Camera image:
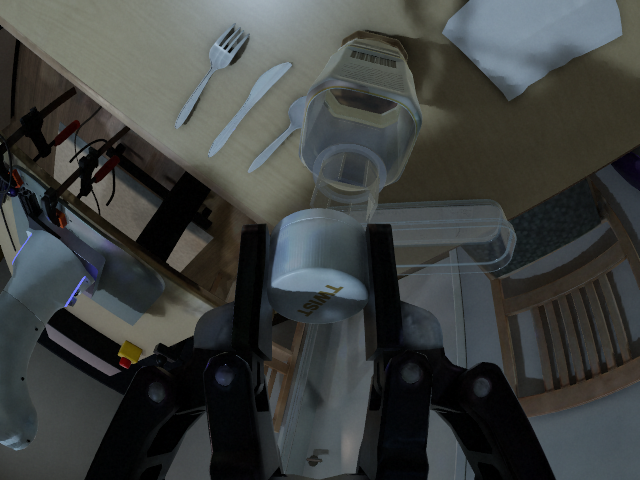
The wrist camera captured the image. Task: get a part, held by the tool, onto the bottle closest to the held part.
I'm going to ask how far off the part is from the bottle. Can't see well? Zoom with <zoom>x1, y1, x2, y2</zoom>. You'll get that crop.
<zoom>180, 110, 430, 360</zoom>
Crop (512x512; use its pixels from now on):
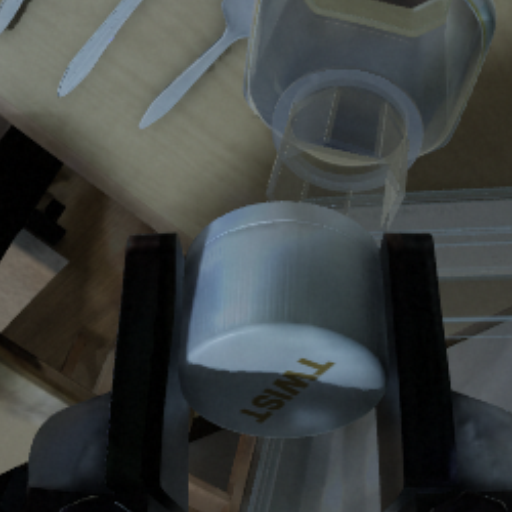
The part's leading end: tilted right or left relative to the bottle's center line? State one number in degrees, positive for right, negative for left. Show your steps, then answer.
Leading end at (282, 275)
20 mm back along its center line: (280, 381)
If it were straight, that would be at (256, 379)
The difference has a component of 24.7 px right
At about 7.17 px/mm, that's 24.7 / 7.17 = 3.4 mm
Its back end leans asin(3.4 / 20) = 10° that way, so its leading end points left
So: -10
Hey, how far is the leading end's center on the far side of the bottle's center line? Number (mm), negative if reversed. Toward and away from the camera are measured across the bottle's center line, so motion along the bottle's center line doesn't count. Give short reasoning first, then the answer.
Leading end at (282, 275), bottle at (333, 194)
Gap along the axis ≈ 24.9 mm
Pushed straight on, it lands at (307, 177)
Its miss has a component of 10.9 px toward the camera
Scale that way ≈ 4.08 px/mm
Offset = 10.9 / 4.08 = 2.7 mm
So: -2.7
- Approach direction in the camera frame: [0.18, -0.72, 0.67]
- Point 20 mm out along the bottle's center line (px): (317, 271)
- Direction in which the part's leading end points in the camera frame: [0.01, -0.73, 0.68]
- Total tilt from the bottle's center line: 10°
